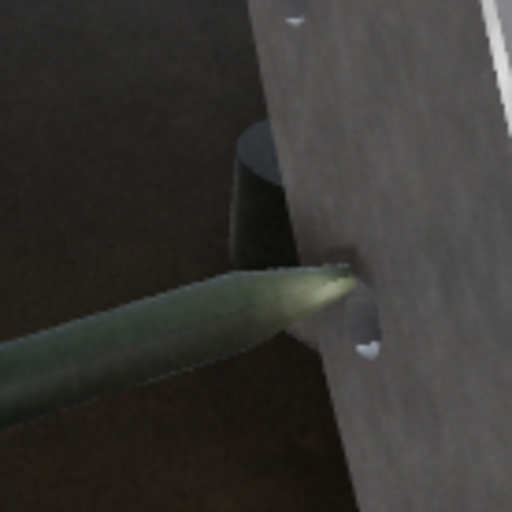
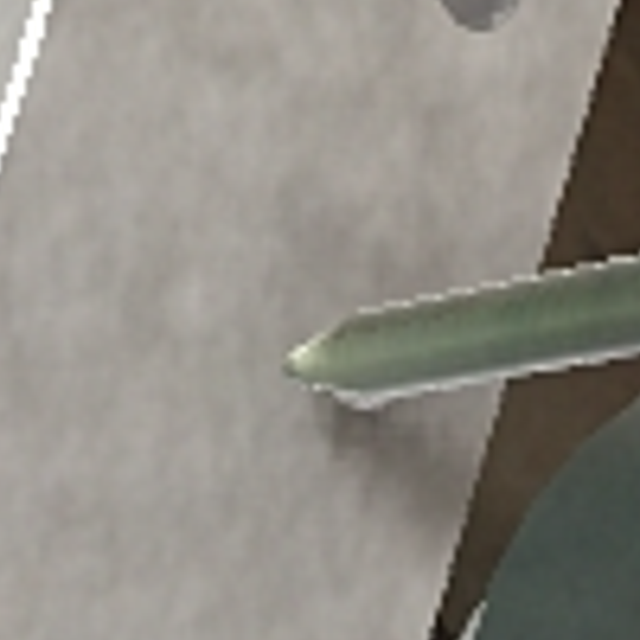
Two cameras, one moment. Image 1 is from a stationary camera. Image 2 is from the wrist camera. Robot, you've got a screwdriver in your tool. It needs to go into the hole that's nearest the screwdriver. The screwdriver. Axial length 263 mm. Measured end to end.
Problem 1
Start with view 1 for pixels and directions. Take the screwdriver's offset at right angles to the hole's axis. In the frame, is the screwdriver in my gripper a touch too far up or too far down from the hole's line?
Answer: up

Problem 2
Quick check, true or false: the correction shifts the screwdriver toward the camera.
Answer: False

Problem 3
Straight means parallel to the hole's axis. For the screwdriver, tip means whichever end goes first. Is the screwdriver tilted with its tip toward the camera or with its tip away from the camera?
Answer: It's tilted 8° with its tip toward the camera.

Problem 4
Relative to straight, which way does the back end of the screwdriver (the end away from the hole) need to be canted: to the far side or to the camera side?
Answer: Camera side

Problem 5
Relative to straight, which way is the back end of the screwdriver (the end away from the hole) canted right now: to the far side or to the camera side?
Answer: Far side

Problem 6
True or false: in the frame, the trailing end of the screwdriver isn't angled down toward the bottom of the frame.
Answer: False
